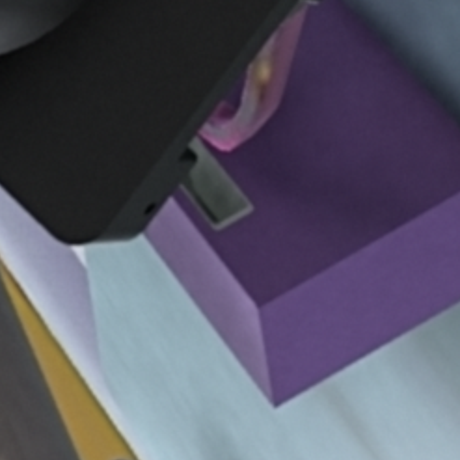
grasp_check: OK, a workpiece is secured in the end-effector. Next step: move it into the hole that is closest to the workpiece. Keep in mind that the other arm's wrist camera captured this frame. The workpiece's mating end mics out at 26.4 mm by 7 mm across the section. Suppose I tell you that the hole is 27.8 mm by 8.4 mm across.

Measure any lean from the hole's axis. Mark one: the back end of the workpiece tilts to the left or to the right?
right
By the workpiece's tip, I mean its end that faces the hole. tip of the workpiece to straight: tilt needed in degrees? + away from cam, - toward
+5.5°
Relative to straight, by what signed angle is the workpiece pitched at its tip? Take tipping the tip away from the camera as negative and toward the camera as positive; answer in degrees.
+5.5°
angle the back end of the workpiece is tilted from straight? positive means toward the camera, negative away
-5.5°
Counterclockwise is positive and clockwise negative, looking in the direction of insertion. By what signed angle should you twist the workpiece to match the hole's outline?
-13.4°
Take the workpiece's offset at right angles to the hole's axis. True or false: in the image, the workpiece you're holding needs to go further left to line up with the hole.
True
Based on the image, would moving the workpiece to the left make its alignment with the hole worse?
No
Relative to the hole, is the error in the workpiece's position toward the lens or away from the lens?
Away from the lens
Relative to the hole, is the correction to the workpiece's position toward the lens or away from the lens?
Toward the lens
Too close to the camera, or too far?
Too far.
